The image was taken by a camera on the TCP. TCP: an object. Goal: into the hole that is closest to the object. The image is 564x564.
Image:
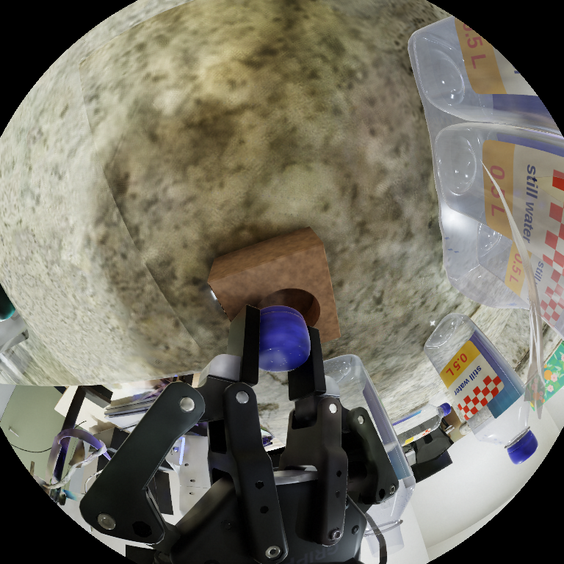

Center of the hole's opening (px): [287, 315]
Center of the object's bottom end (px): [276, 322]
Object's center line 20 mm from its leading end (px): [279, 355]
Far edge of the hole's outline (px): [291, 338]
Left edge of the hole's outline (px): [254, 322]
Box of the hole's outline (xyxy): [254, 288, 320, 339]
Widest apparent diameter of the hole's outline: 67 px
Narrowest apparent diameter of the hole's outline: 50 px
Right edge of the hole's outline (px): [320, 308]
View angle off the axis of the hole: 42°
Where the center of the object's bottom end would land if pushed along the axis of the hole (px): [275, 317]
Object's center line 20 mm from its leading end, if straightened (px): [281, 351]
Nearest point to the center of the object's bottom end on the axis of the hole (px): [289, 321]
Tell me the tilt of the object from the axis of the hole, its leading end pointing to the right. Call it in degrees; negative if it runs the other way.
4
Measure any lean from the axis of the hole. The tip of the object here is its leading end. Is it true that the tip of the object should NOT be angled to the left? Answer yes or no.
no
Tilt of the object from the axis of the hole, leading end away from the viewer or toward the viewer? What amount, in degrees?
Toward, 8°
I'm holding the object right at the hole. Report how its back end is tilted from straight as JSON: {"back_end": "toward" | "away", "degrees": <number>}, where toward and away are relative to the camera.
{"back_end": "away", "degrees": 8}
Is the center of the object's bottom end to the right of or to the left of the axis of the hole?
Left
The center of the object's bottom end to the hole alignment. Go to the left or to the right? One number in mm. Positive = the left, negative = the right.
-6.8
